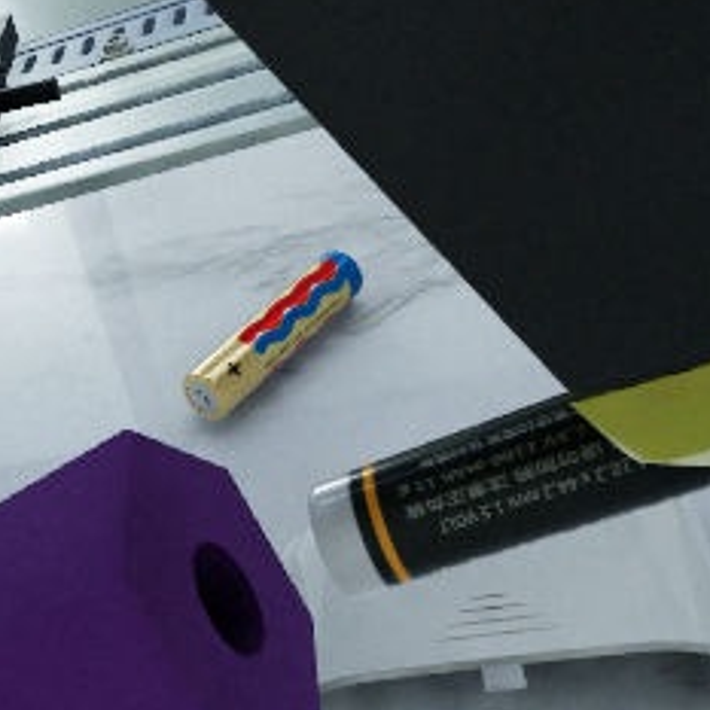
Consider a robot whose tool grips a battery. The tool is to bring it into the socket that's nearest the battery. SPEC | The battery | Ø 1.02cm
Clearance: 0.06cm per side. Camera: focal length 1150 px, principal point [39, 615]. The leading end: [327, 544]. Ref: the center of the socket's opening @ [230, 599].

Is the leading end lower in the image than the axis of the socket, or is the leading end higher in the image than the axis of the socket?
higher

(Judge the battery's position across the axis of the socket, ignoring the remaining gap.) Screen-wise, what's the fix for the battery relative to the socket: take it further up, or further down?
Take it further down on the screen.

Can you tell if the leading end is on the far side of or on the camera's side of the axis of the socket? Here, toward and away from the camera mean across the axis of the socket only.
camera's side

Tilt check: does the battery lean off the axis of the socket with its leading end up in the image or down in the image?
up

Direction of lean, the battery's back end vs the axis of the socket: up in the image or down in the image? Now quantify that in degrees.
down, 6.0 degrees

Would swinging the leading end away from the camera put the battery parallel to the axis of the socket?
yes

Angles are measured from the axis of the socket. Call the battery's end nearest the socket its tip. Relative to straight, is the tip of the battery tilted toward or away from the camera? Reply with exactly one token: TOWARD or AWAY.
TOWARD

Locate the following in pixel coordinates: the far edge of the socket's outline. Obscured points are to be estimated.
[252, 588]

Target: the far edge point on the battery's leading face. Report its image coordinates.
[340, 538]

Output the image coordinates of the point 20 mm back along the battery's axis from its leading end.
[579, 458]

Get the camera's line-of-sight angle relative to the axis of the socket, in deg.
66.1 degrees

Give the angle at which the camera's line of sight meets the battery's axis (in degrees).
76.5 degrees

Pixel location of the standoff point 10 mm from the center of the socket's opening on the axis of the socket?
[328, 554]

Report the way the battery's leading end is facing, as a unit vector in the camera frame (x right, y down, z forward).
[-0.83, 0.29, 0.47]

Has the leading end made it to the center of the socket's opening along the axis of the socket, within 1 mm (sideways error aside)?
no

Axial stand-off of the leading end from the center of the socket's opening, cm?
1.1 cm

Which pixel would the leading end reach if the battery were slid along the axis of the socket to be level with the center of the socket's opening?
[219, 594]

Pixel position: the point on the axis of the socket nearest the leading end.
[337, 550]

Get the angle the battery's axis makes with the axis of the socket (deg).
7.8 degrees
